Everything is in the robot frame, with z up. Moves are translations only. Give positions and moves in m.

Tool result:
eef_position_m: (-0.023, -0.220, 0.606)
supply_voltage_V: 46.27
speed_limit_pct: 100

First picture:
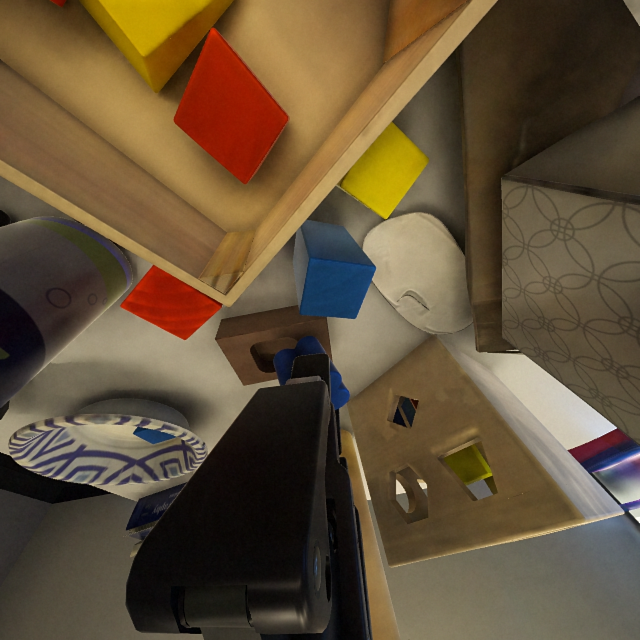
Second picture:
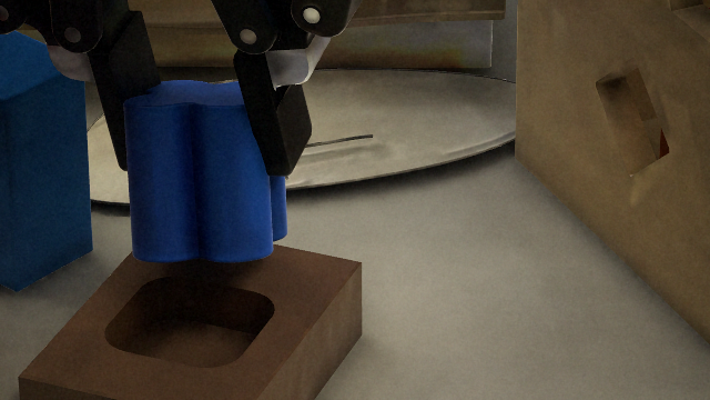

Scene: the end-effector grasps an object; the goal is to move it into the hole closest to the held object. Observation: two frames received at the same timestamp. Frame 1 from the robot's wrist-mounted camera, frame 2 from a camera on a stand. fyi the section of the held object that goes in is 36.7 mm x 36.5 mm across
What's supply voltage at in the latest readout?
46.27 V
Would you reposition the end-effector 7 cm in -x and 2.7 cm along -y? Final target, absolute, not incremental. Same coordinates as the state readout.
(-0.093, -0.247, 0.606)
